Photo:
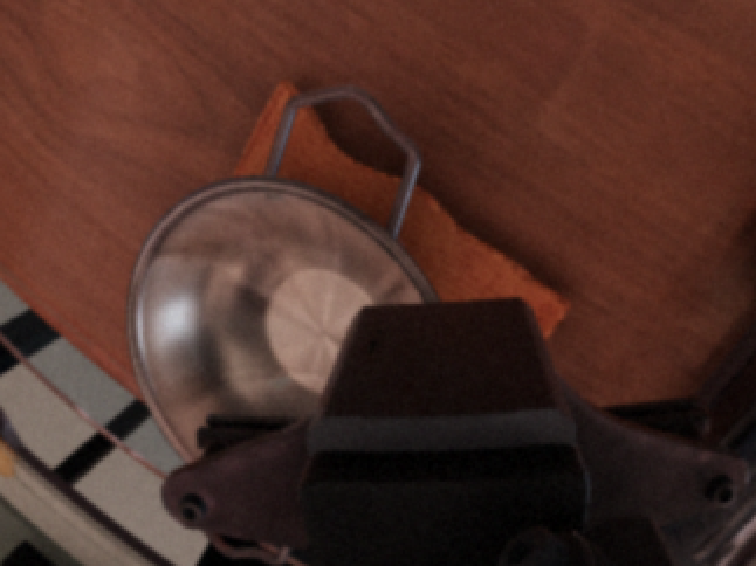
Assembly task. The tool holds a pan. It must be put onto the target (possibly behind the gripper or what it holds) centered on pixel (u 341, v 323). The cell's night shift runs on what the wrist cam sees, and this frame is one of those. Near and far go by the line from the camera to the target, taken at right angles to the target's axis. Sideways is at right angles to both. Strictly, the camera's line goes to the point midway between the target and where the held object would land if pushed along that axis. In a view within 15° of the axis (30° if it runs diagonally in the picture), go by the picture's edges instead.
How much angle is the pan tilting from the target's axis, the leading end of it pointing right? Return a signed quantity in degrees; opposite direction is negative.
7
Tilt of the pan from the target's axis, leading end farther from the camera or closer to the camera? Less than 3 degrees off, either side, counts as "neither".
Farther
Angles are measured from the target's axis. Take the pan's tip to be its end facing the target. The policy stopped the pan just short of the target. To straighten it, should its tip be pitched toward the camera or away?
Its tip should be pitched toward the camera.
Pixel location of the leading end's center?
[325, 333]
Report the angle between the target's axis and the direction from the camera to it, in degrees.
35 degrees
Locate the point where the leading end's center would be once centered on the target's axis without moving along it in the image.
[329, 337]
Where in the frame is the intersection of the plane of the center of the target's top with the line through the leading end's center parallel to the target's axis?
[337, 320]
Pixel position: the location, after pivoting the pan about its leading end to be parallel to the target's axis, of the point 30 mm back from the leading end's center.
[281, 384]
